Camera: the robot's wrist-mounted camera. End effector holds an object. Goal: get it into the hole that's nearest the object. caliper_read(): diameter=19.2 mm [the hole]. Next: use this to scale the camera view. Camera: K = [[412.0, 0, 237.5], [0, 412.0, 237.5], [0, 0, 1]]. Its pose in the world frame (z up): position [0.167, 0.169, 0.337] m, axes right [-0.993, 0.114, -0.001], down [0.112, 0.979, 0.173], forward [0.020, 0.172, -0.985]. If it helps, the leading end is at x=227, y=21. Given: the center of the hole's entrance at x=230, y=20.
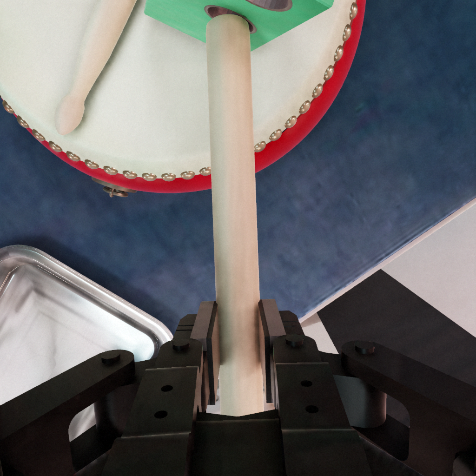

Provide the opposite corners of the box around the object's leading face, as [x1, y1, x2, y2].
[207, 10, 247, 30]
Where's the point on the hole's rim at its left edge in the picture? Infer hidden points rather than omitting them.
x=207, y=9
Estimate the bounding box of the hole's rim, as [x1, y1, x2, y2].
[207, 7, 253, 32]
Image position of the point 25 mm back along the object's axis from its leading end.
x=229, y=88
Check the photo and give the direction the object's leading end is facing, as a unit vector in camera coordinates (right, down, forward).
[-0.04, -1.00, -0.01]
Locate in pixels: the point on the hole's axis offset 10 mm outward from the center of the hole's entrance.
x=221, y=45
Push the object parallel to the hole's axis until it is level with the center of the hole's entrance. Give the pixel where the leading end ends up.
x=230, y=13
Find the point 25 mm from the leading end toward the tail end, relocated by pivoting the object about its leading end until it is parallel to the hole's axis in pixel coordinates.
x=204, y=86
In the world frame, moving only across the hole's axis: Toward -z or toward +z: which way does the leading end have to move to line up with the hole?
-z
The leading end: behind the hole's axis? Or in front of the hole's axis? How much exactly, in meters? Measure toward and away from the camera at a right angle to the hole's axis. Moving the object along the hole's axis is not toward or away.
In front, 0.0070 m
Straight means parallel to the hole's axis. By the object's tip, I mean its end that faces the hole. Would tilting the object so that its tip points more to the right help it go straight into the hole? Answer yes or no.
yes
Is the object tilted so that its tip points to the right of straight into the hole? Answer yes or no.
no
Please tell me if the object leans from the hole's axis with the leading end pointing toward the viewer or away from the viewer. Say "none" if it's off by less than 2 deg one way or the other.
Away
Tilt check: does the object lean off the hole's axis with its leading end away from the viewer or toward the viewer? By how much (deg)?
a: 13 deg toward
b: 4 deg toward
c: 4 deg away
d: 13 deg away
d
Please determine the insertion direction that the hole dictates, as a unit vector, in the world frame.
[-0.46, -0.89, 0.00]
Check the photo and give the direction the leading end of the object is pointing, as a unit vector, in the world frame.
[-0.07, -0.98, -0.16]
